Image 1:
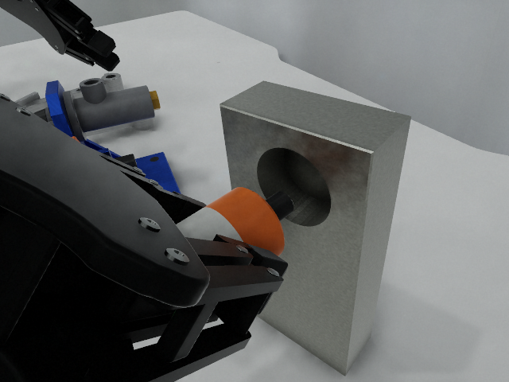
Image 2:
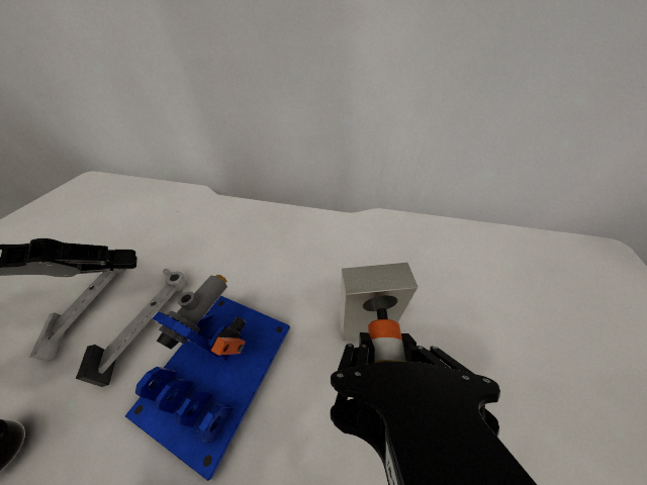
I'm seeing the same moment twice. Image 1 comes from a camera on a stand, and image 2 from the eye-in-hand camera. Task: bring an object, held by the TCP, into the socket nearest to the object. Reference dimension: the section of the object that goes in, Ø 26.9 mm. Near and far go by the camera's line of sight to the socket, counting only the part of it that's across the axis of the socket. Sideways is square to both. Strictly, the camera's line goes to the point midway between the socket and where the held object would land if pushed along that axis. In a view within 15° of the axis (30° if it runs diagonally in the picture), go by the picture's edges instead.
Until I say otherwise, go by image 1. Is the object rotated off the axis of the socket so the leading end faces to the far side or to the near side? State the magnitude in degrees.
6° to the near side

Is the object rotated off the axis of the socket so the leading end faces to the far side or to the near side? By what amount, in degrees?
6° to the near side

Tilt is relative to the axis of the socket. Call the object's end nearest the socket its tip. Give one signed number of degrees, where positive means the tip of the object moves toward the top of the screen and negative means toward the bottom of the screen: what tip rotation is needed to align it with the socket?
5

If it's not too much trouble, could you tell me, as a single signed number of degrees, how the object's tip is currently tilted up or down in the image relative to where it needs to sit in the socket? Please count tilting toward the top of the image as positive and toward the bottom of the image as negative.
-5°

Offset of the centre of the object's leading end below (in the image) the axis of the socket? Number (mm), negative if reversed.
2.2

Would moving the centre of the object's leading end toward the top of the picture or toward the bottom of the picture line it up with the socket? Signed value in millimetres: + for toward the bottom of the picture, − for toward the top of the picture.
-2.2
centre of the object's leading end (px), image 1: (285, 201)
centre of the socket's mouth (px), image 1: (291, 188)
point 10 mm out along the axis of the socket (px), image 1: (274, 203)
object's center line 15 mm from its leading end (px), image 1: (254, 223)
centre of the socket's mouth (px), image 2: (380, 303)
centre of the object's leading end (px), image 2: (381, 309)
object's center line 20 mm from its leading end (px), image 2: (384, 332)
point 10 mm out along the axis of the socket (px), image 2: (382, 314)
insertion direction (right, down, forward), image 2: [-0.08, -0.75, 0.66]
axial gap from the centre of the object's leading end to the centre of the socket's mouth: 4.6 mm
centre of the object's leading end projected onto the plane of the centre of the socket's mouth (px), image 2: (380, 305)
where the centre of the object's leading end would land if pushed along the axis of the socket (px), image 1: (293, 195)

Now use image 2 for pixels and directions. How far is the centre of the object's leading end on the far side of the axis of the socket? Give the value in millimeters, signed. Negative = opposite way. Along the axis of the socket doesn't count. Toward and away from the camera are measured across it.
2.7

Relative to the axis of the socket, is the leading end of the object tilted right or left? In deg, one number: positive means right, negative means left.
8
